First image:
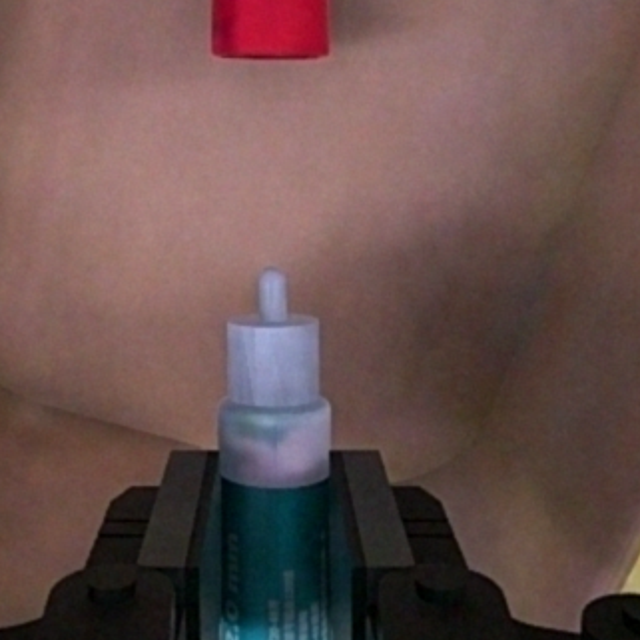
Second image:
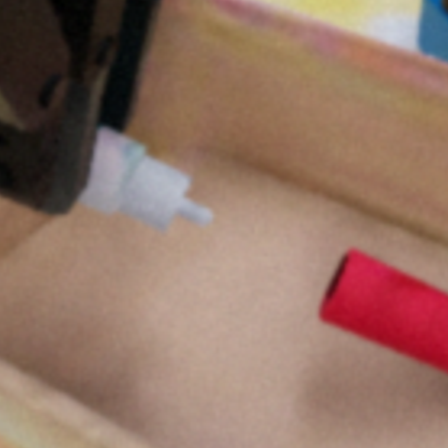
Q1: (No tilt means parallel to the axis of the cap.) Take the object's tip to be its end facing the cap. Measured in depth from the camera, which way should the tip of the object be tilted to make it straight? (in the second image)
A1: Toward the camera

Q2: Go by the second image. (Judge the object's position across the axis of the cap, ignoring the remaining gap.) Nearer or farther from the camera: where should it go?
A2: farther

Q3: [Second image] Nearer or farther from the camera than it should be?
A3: nearer

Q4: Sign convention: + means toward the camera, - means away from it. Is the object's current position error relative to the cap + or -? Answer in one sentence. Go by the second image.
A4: The error is +.

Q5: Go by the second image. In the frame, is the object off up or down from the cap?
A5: up
